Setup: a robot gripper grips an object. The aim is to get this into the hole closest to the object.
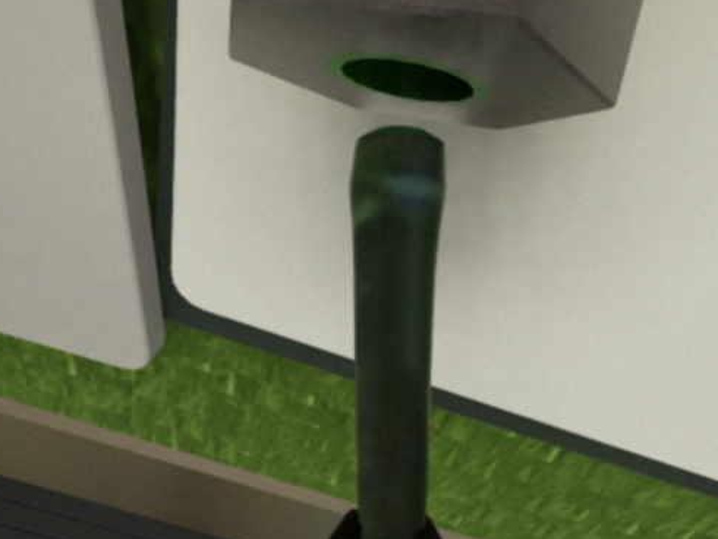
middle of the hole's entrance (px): (407, 82)
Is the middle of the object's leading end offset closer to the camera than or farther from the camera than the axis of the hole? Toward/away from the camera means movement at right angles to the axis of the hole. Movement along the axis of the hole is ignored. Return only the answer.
farther
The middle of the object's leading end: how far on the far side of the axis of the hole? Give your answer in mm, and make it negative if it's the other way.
5
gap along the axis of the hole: 7 mm
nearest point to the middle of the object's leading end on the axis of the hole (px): (399, 126)
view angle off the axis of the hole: 76°
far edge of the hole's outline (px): (404, 98)
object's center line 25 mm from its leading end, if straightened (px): (374, 271)
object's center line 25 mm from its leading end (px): (395, 274)
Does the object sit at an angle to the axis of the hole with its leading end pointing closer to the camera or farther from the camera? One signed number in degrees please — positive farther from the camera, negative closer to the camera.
4
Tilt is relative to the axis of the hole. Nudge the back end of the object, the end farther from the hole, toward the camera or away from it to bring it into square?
Away from it
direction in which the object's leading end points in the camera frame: [0.02, -0.99, -0.13]
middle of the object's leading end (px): (399, 131)
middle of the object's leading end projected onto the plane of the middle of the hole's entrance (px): (406, 90)
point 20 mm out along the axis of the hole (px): (385, 207)
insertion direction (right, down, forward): [0.17, -0.96, -0.20]
